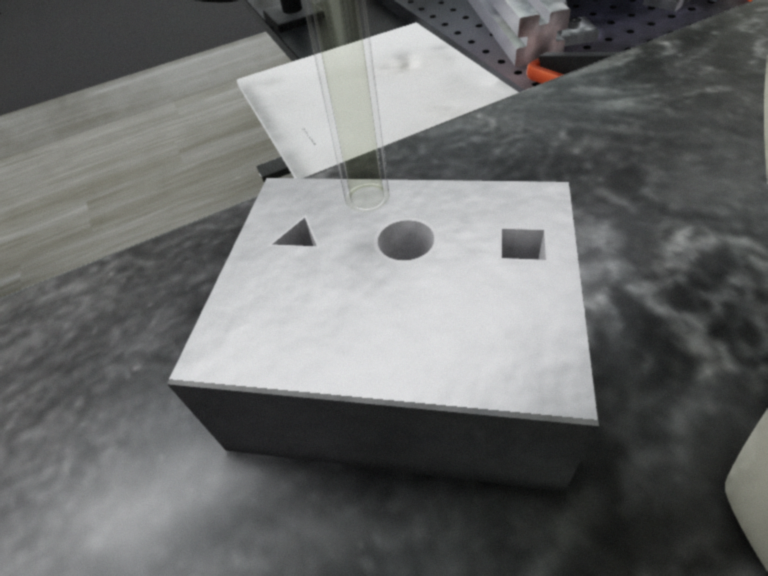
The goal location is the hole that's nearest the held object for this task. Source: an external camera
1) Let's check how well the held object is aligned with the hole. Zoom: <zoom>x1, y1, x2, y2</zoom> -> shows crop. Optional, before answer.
<zoom>210, 10, 510, 310</zoom>
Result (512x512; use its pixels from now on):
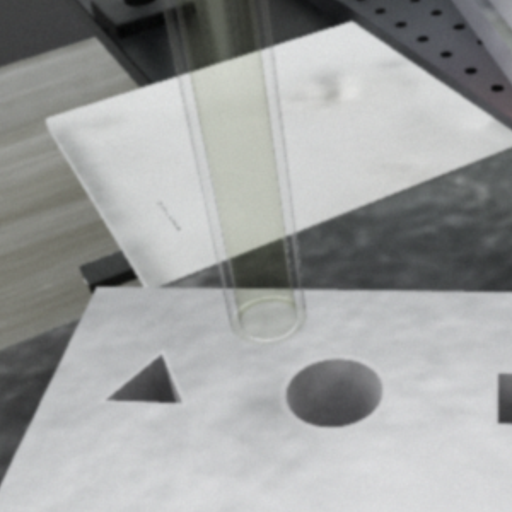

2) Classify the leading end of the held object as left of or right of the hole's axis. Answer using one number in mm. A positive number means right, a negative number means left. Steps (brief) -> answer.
Leading end at (268, 321), hole at (334, 391)
Gap along the axis ≈ 9.7 mm
Pushed straight in, it lands at (277, 373)
Its miss has a component of 53.8 px left
Scale that way ≈ 7.01 px/mm
Offset = 53.8 / 7.01 = 7.7 mm
Answer: -7.7

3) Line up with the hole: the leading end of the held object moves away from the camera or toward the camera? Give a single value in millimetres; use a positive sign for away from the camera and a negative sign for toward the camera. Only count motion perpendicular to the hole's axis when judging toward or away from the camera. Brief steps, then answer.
Leading end at (268, 321), hole at (334, 391)
Gap along the axis ≈ 9.7 mm
Pushed straight in, it lands at (277, 373)
Its miss has a component of 26.5 px away from the camera
Scale that way ≈ 4.83 px/mm
Offset = 26.5 / 4.83 = 5.5 mm
Answer: -5.5

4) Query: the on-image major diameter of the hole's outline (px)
97 px

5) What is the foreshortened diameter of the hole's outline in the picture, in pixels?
68 px

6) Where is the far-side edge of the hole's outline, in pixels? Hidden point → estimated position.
(328, 359)

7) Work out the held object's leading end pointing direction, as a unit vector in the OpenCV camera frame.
[0.11, 0.64, 0.76]
